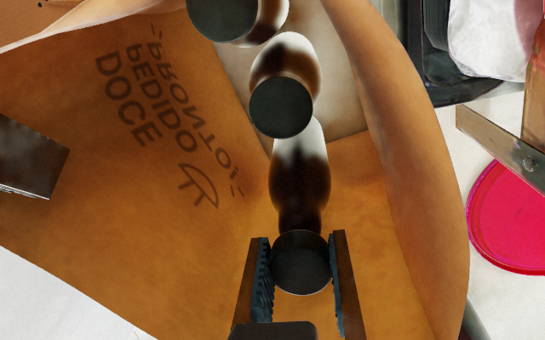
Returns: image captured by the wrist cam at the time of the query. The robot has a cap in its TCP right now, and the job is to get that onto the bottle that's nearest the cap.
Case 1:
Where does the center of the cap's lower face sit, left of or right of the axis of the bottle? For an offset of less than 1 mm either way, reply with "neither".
neither
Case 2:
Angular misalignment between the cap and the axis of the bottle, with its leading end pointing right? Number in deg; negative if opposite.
1.6
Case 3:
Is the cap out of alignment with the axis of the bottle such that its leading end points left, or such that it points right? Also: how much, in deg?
1.6 degrees right
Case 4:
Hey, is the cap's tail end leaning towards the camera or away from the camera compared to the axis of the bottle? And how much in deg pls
0.5 degrees towards
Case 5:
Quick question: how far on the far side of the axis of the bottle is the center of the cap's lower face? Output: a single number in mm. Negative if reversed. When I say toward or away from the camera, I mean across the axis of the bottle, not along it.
-4.5
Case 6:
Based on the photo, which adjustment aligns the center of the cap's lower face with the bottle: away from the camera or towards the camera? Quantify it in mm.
4.5 mm away
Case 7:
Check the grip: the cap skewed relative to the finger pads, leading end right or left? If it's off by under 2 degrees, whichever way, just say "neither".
neither
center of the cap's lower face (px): (300, 252)
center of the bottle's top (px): (300, 234)
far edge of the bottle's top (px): (300, 248)
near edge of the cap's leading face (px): (300, 228)
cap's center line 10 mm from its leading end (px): (300, 266)
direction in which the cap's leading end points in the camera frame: [0.10, -0.44, 0.89]
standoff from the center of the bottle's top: 21.0 mm
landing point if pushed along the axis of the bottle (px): (300, 228)
